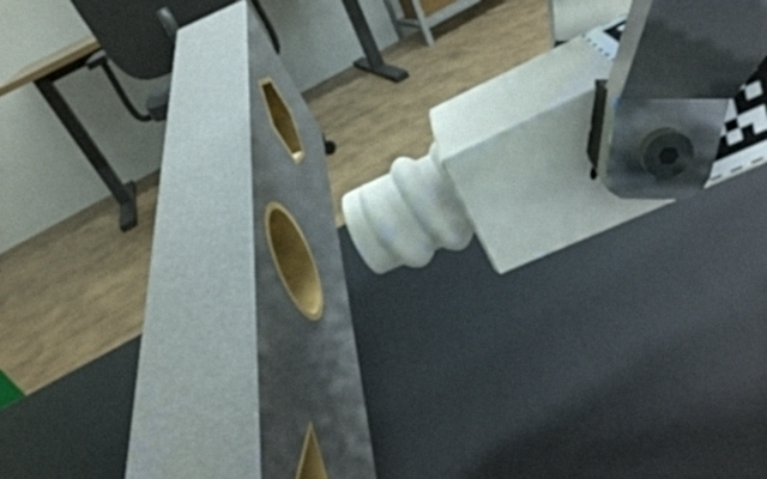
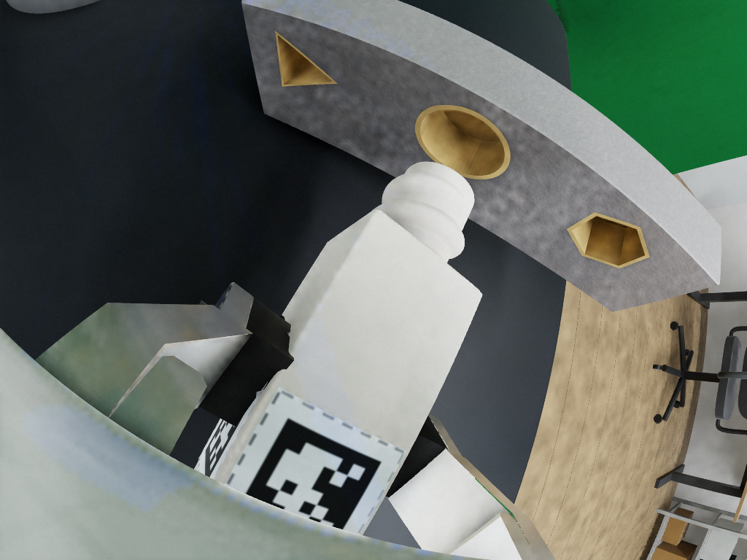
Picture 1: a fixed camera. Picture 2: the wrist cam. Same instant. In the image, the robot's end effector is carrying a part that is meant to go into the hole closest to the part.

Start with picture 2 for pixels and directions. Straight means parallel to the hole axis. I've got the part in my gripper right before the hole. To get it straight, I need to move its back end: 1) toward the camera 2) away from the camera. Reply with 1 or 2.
2
